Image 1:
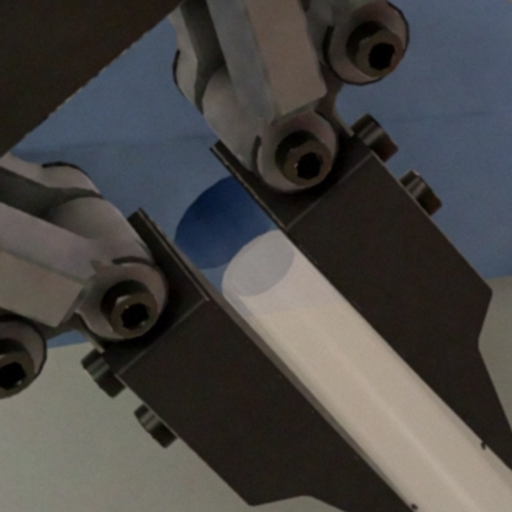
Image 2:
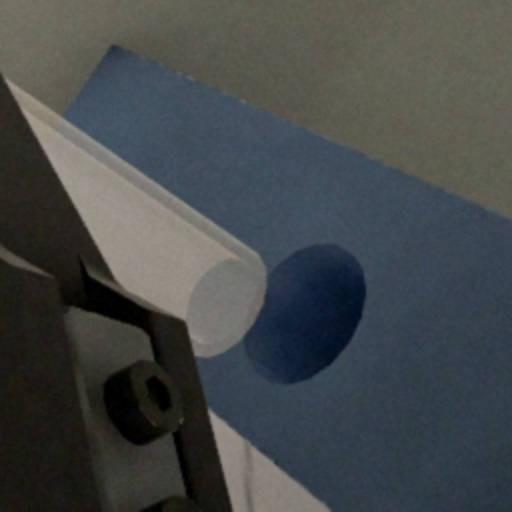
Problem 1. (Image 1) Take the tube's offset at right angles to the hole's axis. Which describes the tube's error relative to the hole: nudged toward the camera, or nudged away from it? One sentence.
It's nudged toward the camera.
